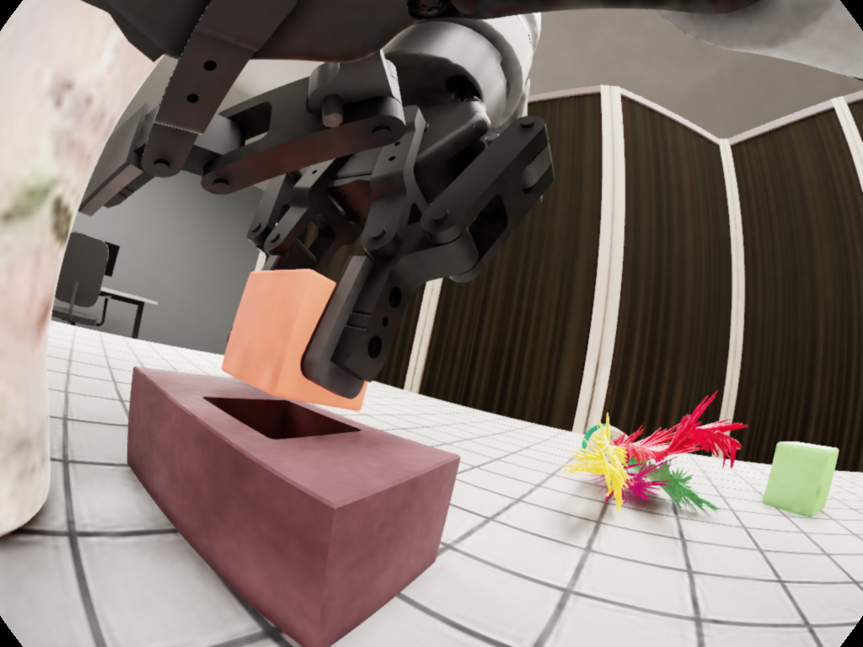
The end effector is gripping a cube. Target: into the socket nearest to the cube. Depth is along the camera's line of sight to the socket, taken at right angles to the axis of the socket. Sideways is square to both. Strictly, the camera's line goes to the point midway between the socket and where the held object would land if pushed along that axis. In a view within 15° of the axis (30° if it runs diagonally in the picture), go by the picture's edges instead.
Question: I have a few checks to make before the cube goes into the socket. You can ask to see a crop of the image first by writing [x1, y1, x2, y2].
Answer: [100, 170, 430, 500]
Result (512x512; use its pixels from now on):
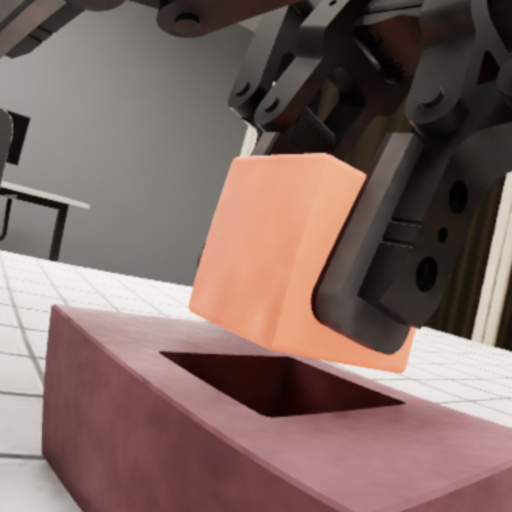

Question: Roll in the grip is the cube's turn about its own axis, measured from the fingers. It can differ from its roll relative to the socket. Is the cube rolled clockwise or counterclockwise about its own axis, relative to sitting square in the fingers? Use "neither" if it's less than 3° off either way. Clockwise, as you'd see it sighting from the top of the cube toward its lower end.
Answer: Clockwise

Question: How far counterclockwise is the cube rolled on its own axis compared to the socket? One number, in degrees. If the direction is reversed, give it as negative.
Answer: -7

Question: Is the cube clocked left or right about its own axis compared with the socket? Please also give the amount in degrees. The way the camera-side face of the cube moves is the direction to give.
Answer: Left, 7°

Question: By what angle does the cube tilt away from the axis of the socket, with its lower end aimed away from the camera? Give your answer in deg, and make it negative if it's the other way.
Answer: -5

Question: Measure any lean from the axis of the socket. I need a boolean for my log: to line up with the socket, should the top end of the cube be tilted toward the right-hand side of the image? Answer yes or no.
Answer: no

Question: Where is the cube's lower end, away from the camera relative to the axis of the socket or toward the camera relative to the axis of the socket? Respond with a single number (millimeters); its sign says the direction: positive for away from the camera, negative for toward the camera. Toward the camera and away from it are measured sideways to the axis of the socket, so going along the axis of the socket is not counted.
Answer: 1.5
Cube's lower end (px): (292, 344)
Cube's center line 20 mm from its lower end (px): (317, 252)
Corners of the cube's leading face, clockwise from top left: (184, 310), (308, 340), (407, 375), (268, 350)
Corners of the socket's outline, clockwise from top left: (155, 350), (289, 356), (409, 403), (266, 418)
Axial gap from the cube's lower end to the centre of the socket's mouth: 7.8 mm
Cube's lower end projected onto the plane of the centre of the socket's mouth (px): (286, 379)
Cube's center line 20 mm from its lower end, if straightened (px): (310, 250)
